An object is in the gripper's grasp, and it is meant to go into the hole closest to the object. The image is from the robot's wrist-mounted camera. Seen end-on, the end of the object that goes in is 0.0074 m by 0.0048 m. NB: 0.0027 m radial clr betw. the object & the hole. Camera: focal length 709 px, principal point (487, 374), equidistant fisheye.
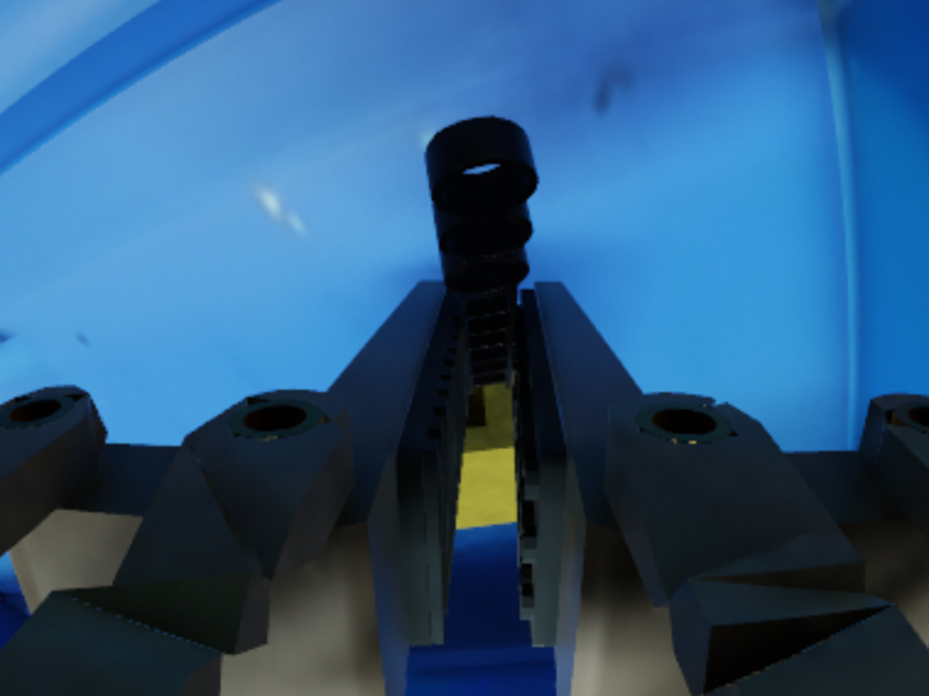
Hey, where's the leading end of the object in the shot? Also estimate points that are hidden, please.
(487, 379)

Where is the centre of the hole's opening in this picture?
(453, 405)

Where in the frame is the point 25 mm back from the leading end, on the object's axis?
(485, 326)

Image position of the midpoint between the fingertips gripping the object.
(490, 354)

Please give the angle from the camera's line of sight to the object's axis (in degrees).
17

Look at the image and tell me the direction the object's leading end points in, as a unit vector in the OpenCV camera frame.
[0.01, 0.30, 0.95]

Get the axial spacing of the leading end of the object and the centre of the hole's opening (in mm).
13.2

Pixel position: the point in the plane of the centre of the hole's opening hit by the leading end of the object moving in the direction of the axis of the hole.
(489, 414)

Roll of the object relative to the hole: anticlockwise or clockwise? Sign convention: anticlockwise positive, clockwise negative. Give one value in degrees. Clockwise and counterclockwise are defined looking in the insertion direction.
3

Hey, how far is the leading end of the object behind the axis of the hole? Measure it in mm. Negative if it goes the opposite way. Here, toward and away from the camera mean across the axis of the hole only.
-2.7

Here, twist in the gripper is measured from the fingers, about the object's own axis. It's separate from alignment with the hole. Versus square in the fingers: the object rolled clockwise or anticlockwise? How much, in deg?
10 degrees anticlockwise

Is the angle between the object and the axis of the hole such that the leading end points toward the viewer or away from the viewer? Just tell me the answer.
Away

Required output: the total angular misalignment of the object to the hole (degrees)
13
